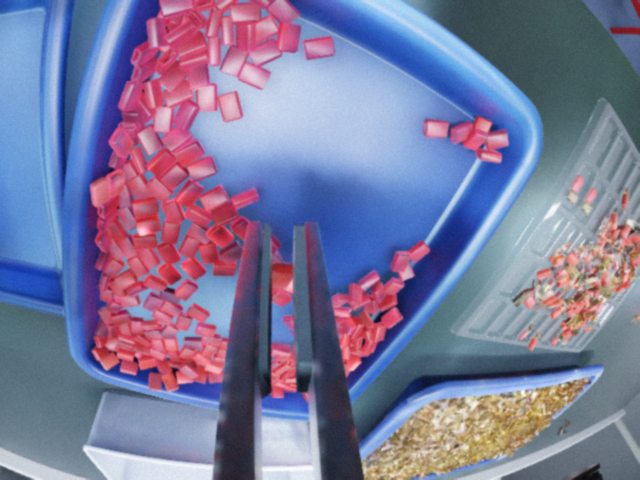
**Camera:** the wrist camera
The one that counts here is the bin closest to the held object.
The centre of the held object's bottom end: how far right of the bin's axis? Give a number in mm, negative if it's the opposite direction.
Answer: 5
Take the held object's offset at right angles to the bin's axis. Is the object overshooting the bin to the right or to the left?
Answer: right
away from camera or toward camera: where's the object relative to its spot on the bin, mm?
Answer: toward camera, 22 mm
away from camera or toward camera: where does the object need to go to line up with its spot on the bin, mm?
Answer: away from camera, 22 mm
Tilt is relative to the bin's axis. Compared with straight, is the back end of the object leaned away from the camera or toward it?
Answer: Away from the camera
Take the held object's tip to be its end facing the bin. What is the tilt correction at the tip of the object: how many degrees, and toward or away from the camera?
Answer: 24° away from the camera
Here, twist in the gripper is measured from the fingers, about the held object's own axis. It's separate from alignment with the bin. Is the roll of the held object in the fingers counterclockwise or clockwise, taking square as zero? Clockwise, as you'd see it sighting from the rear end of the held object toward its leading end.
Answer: clockwise
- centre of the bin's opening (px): (268, 278)
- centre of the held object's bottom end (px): (280, 269)
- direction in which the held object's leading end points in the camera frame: [-0.05, -0.83, 0.55]
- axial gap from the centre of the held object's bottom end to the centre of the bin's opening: 23 mm
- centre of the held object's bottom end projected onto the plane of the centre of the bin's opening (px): (277, 234)
